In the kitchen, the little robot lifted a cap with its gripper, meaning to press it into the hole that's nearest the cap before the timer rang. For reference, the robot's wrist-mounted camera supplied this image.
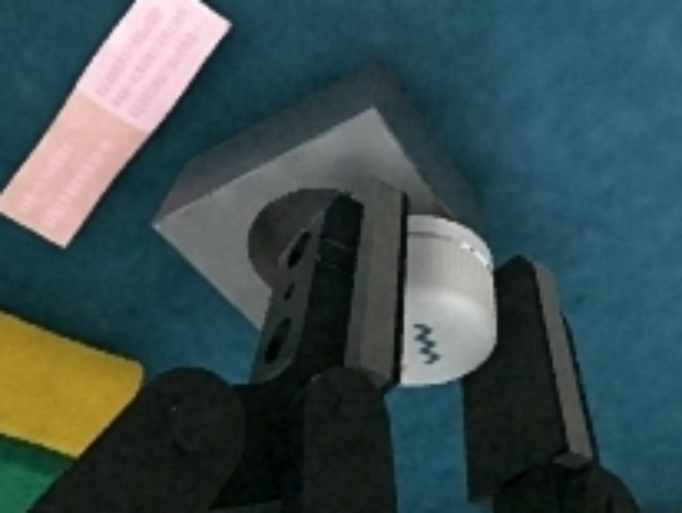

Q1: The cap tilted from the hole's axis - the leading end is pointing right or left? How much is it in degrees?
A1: Right, 1°

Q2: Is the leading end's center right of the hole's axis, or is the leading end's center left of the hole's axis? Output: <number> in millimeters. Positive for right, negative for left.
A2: 18.5

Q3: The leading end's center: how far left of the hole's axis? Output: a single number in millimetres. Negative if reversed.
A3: -18.5

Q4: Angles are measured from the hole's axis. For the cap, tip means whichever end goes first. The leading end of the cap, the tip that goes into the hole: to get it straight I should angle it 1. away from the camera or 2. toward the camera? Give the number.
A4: 1

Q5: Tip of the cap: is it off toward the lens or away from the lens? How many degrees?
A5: Toward the lens, 9°
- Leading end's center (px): (416, 267)
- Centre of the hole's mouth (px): (326, 250)
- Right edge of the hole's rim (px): (403, 255)
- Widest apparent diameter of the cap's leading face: 152 px
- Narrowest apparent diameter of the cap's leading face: 97 px
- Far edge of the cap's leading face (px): (408, 311)
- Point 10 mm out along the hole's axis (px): (319, 286)
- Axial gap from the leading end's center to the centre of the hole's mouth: 5.6 mm
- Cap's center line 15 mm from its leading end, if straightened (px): (415, 328)
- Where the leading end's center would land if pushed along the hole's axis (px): (416, 247)
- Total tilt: 9°
